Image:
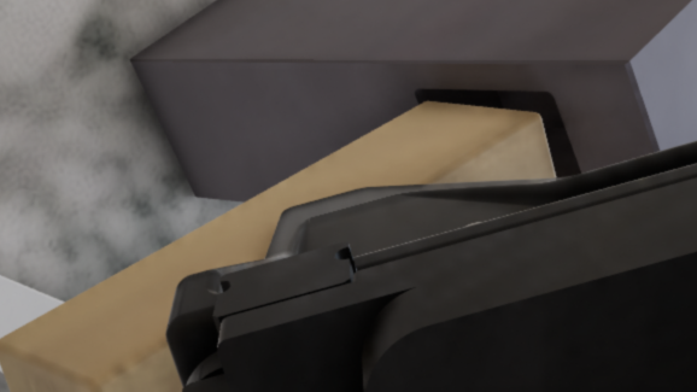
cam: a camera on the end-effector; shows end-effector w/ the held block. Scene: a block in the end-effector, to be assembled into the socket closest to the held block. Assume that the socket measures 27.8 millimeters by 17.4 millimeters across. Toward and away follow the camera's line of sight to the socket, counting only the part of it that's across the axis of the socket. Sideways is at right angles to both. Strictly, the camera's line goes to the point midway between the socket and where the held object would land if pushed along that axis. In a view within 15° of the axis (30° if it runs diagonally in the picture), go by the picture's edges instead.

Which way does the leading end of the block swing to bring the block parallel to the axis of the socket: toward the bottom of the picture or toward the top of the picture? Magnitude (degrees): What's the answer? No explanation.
9° up
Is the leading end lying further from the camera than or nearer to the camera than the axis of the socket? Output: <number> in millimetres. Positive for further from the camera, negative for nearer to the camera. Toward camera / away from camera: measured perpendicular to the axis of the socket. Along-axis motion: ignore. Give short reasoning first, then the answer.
Leading end at (493, 148), socket at (498, 139)
Gap along the axis ≈ 3.4 mm
Pushed straight in, it lands at (506, 136)
Its miss has a component of 8.3 px nearer to the camera
Scale that way ≈ 4.19 px/mm
Offset = 8.3 / 4.19 = 2.0 mm
So: -2.0
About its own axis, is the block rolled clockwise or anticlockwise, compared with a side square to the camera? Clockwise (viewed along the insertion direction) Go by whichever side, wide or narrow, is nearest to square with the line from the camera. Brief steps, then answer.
Across its leading end, its midline runs from (482, 104) to (504, 191)
Square to the camera, that would run from (468, 107) to (518, 189)
So it's rolled about 26° clockwise
So: Clockwise
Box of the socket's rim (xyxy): [412, 88, 588, 193]
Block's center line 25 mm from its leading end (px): (370, 223)
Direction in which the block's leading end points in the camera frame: [0.68, -0.37, 0.63]
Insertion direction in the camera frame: [0.58, -0.49, 0.65]
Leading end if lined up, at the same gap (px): (485, 151)
